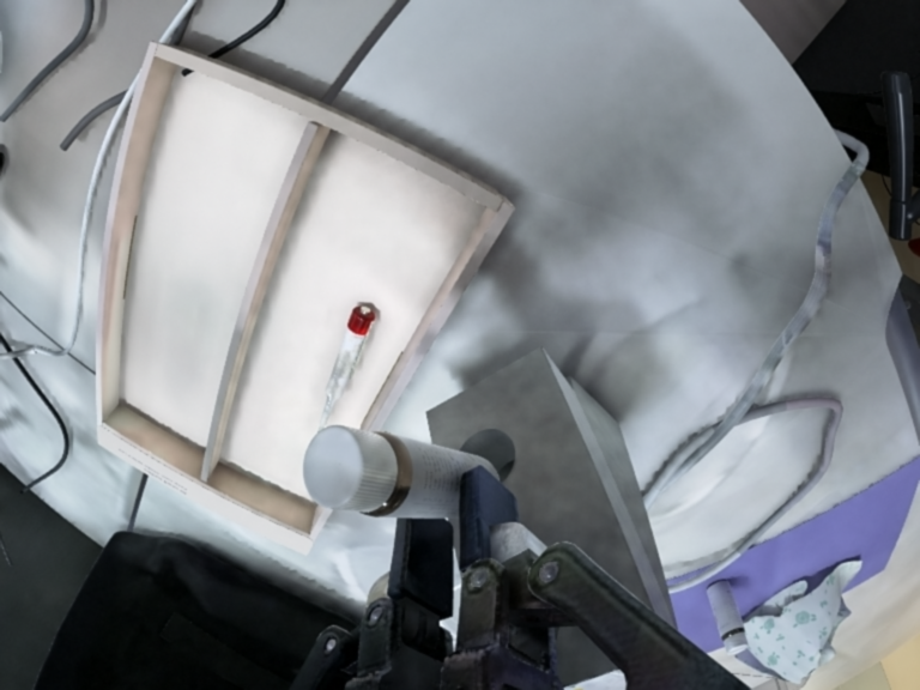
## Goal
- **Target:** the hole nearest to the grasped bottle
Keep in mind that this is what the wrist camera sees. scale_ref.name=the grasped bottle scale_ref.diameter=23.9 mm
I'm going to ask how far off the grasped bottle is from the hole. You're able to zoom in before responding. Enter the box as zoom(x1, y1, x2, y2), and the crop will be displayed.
zoom(250, 300, 550, 600)
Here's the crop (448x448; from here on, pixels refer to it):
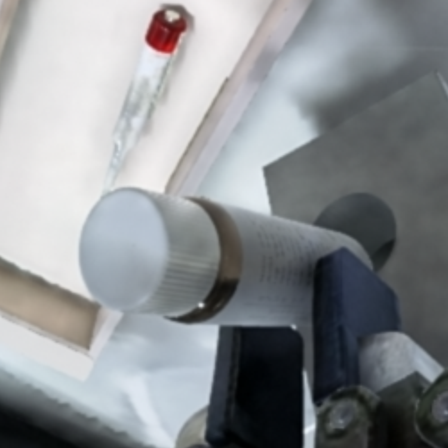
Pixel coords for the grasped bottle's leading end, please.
(333, 279)
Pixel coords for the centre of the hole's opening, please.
(350, 239)
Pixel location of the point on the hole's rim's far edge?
(316, 217)
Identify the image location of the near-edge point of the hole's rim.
(386, 261)
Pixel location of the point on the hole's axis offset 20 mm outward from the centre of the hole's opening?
(314, 212)
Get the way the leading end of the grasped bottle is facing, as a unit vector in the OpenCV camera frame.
[0.48, 0.31, 0.82]
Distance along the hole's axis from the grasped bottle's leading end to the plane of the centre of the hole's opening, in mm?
17 mm
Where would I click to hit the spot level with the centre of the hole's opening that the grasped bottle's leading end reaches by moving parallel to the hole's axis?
(364, 297)
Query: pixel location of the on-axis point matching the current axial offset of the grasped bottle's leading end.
(320, 217)
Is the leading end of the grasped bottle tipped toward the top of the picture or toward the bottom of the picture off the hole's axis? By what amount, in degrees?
up, 11 deg
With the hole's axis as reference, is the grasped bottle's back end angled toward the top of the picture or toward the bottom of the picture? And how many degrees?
down, 11 deg
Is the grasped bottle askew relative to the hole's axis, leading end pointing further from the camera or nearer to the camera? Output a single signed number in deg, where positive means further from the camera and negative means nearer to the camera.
11
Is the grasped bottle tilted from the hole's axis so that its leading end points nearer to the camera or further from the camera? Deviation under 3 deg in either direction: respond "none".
further
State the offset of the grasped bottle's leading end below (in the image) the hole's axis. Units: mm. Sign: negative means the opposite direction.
12
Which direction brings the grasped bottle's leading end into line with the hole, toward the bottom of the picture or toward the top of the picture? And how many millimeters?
up, 12 mm
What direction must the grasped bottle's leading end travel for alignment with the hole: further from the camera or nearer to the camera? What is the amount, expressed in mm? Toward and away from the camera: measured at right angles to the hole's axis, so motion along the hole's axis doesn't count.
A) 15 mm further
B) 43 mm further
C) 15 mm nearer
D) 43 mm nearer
A
